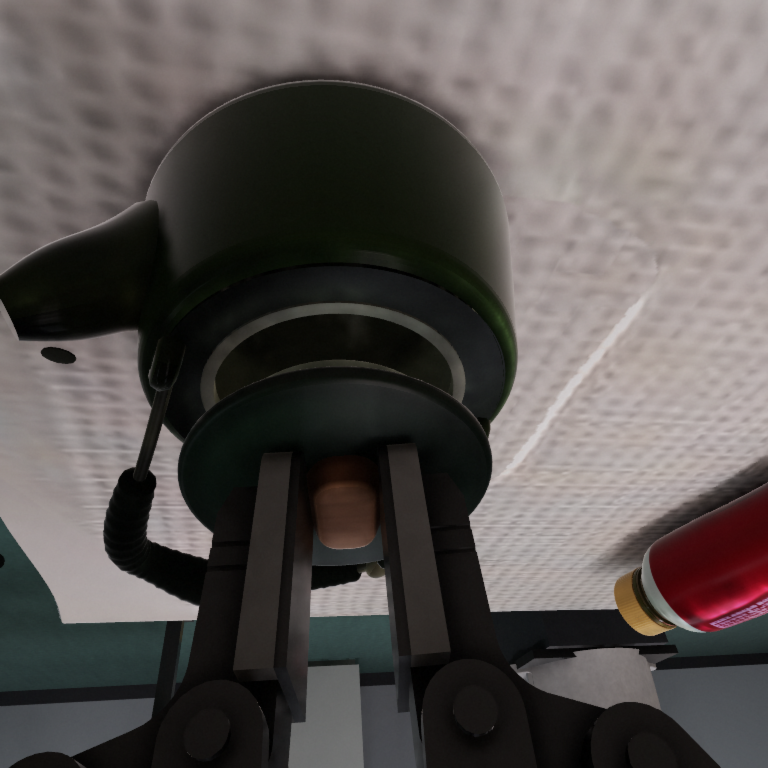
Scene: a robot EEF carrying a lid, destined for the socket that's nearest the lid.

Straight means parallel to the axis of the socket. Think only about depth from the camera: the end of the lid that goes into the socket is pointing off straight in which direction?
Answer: Away from the camera

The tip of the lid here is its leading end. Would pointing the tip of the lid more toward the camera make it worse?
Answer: No

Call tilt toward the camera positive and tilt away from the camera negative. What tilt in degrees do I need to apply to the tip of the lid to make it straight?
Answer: +7°
